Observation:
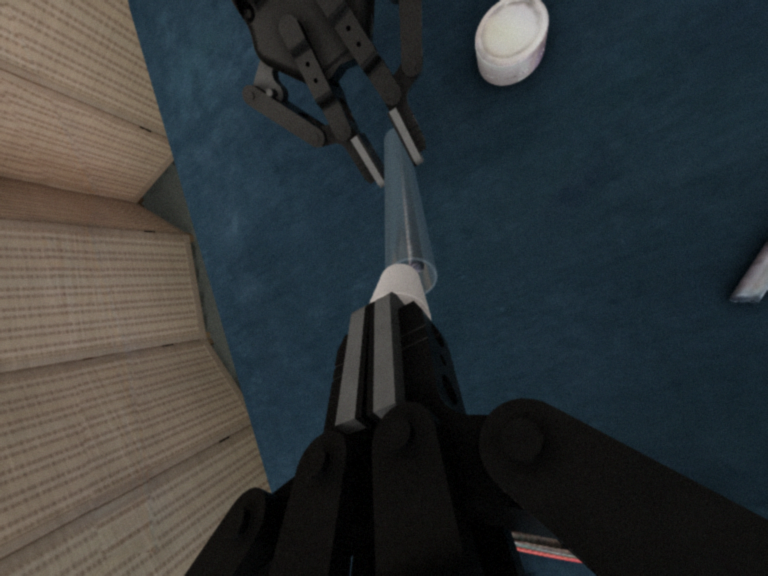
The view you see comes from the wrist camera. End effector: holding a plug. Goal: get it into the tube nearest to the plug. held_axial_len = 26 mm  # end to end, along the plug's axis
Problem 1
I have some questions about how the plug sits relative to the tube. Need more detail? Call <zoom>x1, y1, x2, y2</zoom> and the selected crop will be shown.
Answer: <zoom>340, 210, 460, 330</zoom>
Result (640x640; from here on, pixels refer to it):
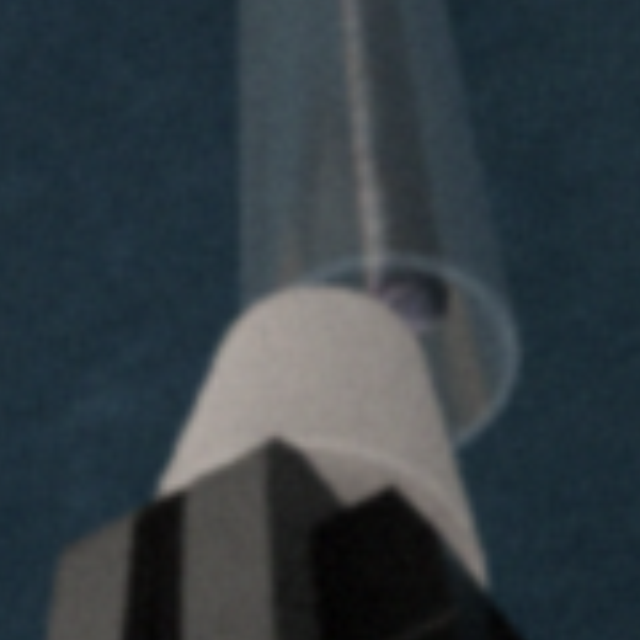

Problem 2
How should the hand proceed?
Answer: Swing the plug's tail end 3.5 deg right and 9.6 deg away from the camera, pivoting on its leading end. Shift the plug 4 mm right and 4 mm away from the camera. Then push it straight in.
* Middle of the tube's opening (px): (380, 371)
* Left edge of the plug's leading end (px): (216, 381)
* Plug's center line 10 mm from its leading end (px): (316, 449)
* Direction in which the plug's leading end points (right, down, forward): [0.08, -0.52, 0.85]
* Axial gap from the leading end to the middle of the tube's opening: 4 mm
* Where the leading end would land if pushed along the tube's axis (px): (318, 340)
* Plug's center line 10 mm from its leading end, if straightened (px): (327, 468)
